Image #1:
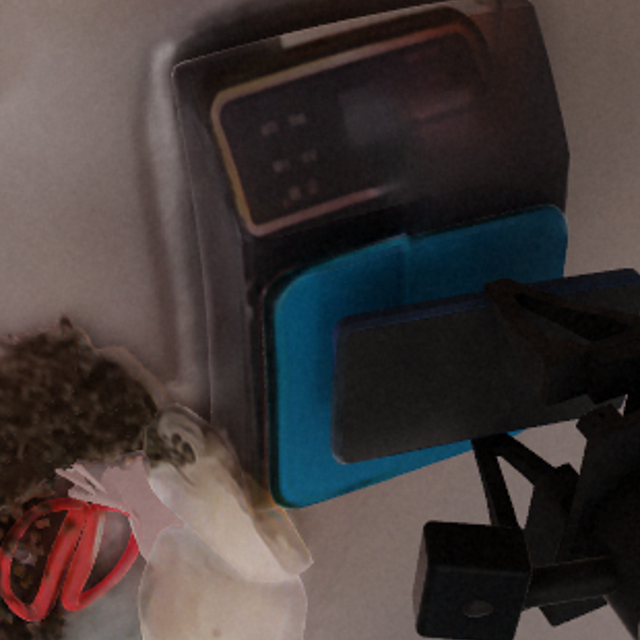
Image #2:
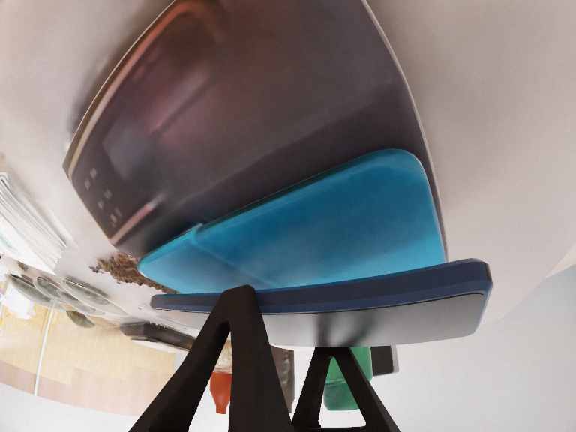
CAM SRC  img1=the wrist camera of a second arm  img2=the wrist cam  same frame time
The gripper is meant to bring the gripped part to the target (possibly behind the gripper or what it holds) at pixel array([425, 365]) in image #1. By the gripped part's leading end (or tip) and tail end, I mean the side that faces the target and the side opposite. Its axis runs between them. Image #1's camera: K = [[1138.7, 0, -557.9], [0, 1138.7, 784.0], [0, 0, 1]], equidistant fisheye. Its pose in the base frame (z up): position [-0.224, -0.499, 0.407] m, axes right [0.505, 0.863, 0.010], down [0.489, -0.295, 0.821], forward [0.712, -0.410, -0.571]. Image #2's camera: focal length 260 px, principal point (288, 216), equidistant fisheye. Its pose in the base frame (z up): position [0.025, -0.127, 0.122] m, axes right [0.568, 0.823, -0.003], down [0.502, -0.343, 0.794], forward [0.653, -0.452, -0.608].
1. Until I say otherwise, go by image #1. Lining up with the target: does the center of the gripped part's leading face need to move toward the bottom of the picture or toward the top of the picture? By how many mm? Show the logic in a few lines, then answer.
Leading end at (488, 358), target at (425, 365)
Gap along the axis ≈ 29.2 mm
Pushed straight on, it lands at (451, 318)
Its miss has a component of 51.4 px toward the top of the picture
Scale that way ≈ 1.99 px/mm
Offset = 51.4 / 1.99 = 25.8 mm
=> 25.8 mm down
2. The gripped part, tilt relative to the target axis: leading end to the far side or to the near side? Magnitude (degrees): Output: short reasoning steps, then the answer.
If it were straight, the gripped part would be seen about 56° from end-on
It's seen about 48° from end-on
Its tail end leans 56 - 48 = 8° to the near side, so its leading end points to the far side
=> 8° to the far side
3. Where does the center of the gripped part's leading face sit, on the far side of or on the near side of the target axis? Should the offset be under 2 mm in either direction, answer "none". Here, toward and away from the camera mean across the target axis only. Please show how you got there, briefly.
Image #1: leading end at (488, 358), target at (425, 365)
Image #2: leading end at (295, 316), target at (296, 283)
Let g be the gap along the axis, d the offset away from image #1's camera, and s the offset downward in image #1
s ≈ -25.9 mm
In image #1 it looks 17.6 mm out along the axis: 0.81 g + 0.59 d + 0.02 s = 17.6
In image #2 it looks -0.7 mm across the axis (right is positive): 0.95 d - 0.31 s = -0.7
Solving: g = 29.1 mm, d = -9.2 mm
=> Near side
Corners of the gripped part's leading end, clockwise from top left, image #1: (329, 316), (637, 264), (614, 399), (328, 455)
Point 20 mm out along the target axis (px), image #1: (448, 393)
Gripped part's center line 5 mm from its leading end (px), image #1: (493, 365)
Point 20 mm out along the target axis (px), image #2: (297, 313)
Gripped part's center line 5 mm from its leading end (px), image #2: (294, 326)
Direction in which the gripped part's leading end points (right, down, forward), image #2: [0.14, -0.80, 0.58]
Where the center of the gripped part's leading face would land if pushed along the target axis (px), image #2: (294, 263)
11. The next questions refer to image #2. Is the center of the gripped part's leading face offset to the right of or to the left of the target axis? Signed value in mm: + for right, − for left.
-0.8
